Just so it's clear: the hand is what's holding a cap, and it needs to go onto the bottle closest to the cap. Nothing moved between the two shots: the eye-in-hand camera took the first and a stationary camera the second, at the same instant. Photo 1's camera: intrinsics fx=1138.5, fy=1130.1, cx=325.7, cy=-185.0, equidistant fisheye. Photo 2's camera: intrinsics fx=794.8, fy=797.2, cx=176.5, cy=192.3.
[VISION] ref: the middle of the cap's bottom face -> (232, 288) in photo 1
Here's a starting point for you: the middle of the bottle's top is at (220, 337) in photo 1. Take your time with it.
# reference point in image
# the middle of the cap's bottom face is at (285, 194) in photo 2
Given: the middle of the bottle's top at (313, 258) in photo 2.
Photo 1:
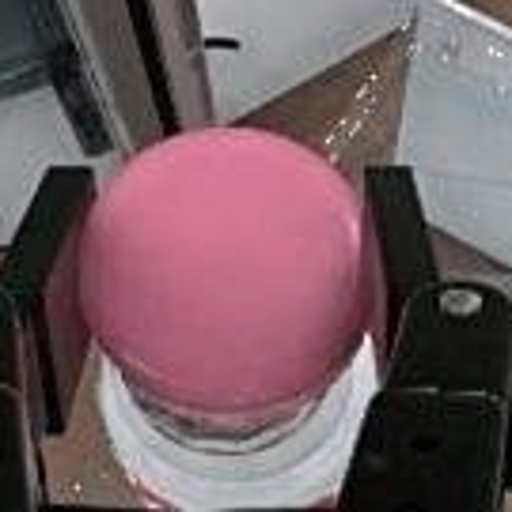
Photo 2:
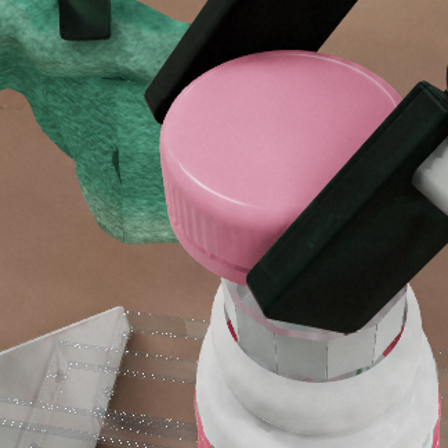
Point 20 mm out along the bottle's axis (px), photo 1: (209, 308)
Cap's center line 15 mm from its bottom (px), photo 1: (225, 264)
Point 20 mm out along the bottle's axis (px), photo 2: (313, 186)
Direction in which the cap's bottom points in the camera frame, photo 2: [0.09, 0.68, 0.73]
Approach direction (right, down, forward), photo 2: [0.13, 0.66, 0.74]
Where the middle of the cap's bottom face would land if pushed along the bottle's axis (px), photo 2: (288, 254)
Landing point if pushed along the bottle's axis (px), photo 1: (239, 314)
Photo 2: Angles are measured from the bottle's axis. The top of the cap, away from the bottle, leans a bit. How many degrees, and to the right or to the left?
2° to the right
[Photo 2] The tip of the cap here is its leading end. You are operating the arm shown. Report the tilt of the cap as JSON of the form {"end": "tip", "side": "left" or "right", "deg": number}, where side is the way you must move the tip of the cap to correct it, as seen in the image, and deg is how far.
{"end": "tip", "side": "right", "deg": 2}
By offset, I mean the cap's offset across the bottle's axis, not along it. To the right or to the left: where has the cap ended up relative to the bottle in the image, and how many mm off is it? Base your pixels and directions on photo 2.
To the left, 5 mm
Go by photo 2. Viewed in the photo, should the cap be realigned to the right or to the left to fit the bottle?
Right
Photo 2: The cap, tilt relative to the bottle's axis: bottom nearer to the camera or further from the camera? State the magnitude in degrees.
Nearer, 1°
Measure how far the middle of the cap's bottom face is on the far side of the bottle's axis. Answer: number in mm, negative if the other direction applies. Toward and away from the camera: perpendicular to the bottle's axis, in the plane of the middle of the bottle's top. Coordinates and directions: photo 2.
1
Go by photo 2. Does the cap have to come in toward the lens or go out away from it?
in
